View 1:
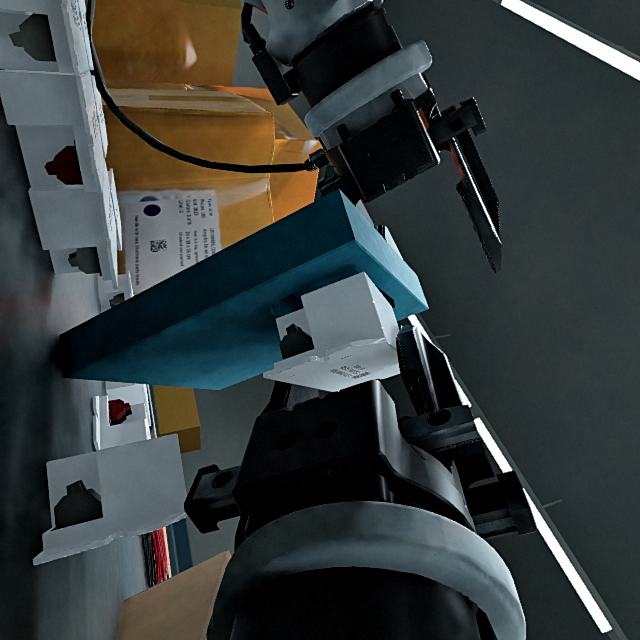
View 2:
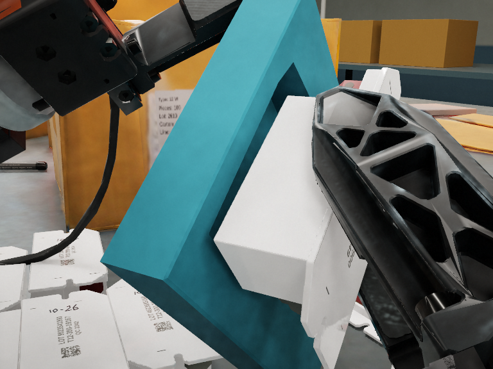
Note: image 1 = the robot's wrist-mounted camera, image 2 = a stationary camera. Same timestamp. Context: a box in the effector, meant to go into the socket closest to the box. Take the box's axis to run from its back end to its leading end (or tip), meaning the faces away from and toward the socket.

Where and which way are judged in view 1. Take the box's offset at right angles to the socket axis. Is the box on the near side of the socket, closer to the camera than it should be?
Yes
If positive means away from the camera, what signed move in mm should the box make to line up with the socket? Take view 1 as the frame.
+6.0 mm
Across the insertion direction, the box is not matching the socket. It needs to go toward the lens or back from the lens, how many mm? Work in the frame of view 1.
Back from the lens, 6.0 mm.
